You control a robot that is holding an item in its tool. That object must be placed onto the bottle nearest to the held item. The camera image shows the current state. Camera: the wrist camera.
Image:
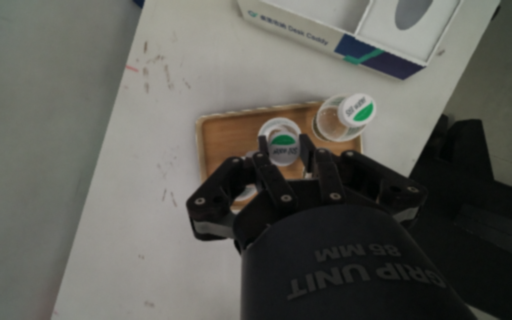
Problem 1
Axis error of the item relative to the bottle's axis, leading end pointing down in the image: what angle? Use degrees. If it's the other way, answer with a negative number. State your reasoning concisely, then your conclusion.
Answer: Leading end at [282, 149]
10 mm back along its center line: [283, 148]
If it were straight, that would be at [281, 150]
The difference has a component of 2.0 px up in the image
At about 1.06 px/mm, that's 2.0 / 1.06 = 1.9 mm
Its tail end leans asin(1.9 / 10) = 11° that way, so its leading end points down in the image
Answer: 11
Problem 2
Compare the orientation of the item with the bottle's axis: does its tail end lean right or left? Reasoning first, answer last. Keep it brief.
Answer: Leading end at [282, 149]
10 mm back along its center line: [283, 148]
If it were straight, that would be at [281, 150]
The difference has a component of 1.8 px right
At about 1.06 px/mm, that's 1.8 / 1.06 = 1.7 mm
Its tail end leans asin(1.7 / 10) = 10° that way, so its leading end points left
Answer: right
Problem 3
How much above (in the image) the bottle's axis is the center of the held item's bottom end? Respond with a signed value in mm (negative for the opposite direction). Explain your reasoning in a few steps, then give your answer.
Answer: Leading end at [282, 149], bottle at [275, 138]
Gap along the axis ≈ 8.2 mm
Pushed straight on, it lands at [282, 149]
Its miss has a component of 10.7 px down in the image
Scale that way ≈ 0.97 px/mm
Offset = 10.7 / 0.97 = 11.0 mm
Answer: -11.0
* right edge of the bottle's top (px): [287, 138]
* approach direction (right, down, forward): [0.17, -0.08, 0.98]
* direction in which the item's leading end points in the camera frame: [0.00, 0.11, 0.99]
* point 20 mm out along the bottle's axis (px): [273, 138]
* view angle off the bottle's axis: 5°
